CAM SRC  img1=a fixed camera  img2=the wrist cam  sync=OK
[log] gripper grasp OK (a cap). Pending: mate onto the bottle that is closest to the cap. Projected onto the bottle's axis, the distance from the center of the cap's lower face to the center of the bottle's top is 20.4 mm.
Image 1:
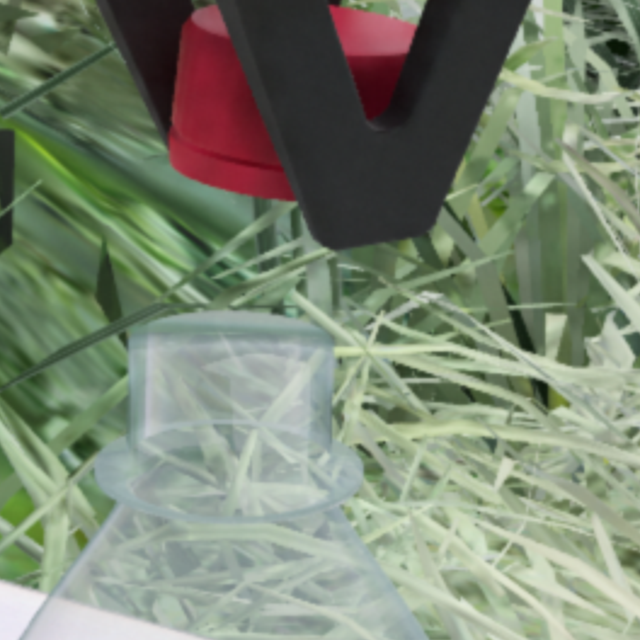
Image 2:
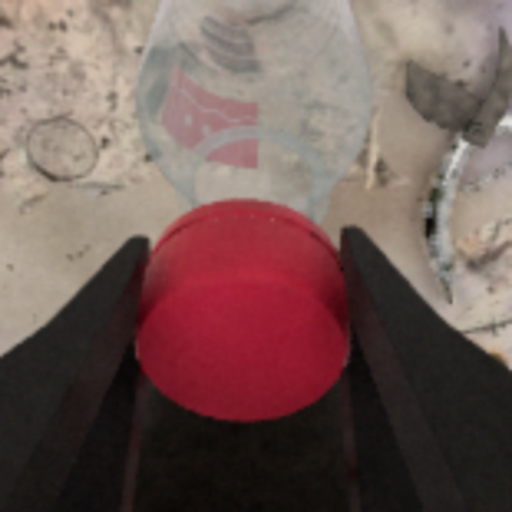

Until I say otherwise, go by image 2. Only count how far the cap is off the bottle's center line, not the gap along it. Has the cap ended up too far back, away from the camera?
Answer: No

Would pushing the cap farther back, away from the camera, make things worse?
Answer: No

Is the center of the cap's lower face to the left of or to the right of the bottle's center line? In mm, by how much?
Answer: 1 mm left

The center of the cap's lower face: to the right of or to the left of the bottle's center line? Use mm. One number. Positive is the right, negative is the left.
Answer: -1

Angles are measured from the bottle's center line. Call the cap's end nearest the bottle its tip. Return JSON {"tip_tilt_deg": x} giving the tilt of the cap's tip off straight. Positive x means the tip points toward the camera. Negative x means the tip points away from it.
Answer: {"tip_tilt_deg": -5}

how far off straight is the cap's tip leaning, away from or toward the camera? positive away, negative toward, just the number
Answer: +5°
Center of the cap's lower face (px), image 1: (299, 170)
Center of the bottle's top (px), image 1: (231, 343)
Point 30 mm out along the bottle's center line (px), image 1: (235, 104)
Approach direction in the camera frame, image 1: [-0.02, 0.95, 0.30]
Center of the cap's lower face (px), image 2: (244, 280)
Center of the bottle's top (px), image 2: (253, 242)
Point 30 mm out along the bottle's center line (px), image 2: (252, 361)
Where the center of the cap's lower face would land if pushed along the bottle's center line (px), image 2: (246, 204)
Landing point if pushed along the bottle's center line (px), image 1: (295, 330)

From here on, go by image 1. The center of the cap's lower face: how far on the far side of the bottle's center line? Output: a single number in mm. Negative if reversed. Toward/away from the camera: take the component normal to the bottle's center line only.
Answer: 5
